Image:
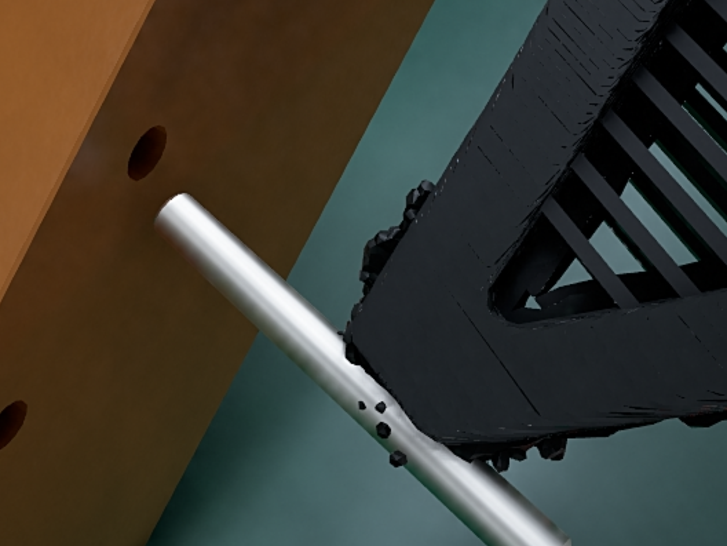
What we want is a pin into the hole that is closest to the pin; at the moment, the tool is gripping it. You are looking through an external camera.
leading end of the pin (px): (168, 209)
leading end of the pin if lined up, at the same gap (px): (189, 177)
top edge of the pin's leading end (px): (184, 190)
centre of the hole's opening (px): (147, 153)
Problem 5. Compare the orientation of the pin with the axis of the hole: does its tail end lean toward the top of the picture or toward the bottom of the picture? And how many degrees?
11 degrees down
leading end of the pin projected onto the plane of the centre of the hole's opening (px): (127, 184)
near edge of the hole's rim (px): (135, 145)
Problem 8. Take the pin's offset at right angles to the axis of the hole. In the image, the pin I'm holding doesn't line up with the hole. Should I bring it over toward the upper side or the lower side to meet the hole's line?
upper
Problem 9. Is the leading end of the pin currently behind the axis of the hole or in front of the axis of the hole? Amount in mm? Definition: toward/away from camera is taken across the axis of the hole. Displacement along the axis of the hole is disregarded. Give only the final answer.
0.5 mm in front
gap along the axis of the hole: 6.8 mm
